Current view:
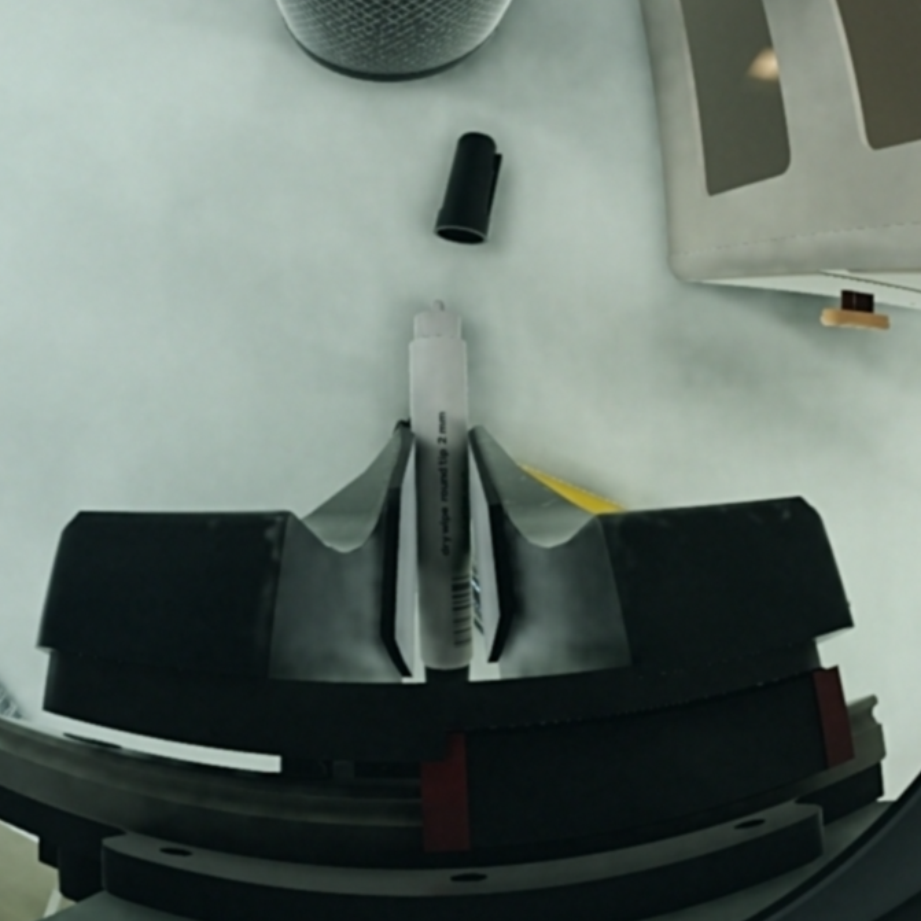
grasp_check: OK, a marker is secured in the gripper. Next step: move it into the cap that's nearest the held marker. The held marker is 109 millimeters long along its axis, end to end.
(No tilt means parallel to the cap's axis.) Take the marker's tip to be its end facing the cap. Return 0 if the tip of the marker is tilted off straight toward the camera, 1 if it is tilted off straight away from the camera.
1
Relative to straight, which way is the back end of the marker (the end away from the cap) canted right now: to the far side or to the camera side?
Camera side
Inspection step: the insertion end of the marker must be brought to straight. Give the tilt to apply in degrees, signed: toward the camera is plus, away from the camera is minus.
10°
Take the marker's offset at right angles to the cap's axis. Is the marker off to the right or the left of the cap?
It's off to the left.
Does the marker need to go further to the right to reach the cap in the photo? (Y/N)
Y
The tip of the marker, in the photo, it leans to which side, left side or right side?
left
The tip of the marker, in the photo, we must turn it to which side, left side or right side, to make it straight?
right
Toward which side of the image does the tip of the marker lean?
Left
